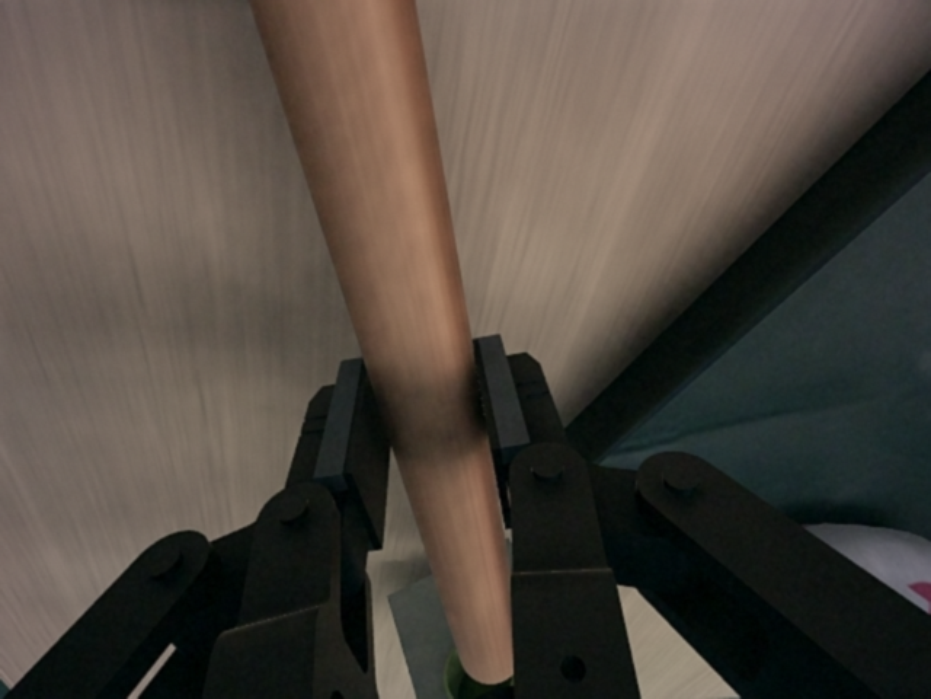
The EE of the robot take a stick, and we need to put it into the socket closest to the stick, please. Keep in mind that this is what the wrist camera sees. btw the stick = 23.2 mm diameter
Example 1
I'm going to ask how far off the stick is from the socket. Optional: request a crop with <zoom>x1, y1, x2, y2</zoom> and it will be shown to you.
<zoom>410, 469, 640, 699</zoom>
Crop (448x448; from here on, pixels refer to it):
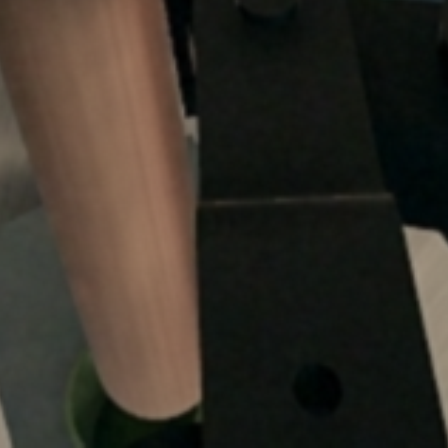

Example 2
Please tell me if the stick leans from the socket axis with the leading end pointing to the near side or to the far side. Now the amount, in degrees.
3 degrees to the near side

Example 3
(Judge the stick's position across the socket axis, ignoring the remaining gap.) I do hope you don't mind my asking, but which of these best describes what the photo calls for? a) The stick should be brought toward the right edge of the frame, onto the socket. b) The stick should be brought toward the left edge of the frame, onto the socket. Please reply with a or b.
b

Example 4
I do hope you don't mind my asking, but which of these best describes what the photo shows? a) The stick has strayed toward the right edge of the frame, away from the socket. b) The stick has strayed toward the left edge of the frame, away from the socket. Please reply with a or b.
a

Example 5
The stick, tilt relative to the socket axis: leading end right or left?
Left

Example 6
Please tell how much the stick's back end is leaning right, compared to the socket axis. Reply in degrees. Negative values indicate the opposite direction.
2

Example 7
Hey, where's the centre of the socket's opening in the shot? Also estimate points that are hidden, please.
(134, 396)

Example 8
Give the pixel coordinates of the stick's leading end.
(158, 352)

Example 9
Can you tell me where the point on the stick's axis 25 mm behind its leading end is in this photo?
(141, 282)

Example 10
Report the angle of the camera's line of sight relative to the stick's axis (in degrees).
25

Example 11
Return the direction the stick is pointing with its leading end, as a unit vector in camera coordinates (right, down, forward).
[0.14, 0.81, 0.57]

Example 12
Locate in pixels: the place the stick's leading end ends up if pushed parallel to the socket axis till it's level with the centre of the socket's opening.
(170, 389)
